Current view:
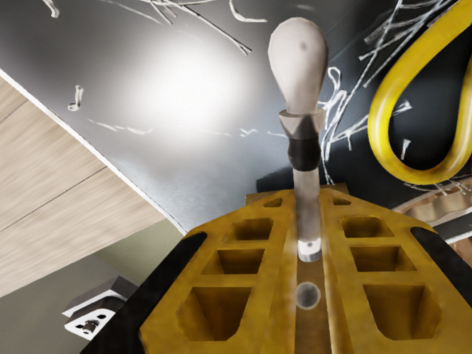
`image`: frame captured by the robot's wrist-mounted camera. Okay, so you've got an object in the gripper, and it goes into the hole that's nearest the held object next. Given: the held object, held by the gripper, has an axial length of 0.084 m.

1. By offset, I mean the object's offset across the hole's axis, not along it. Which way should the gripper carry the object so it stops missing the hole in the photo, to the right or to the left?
It should carry it to the left.
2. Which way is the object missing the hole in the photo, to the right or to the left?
It's missing it to the right.
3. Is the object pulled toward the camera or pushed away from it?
pulled
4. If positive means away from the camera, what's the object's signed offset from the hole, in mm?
-3.0 mm
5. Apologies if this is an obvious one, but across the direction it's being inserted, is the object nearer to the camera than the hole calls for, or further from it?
nearer
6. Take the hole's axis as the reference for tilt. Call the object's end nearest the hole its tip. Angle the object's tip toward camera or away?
away
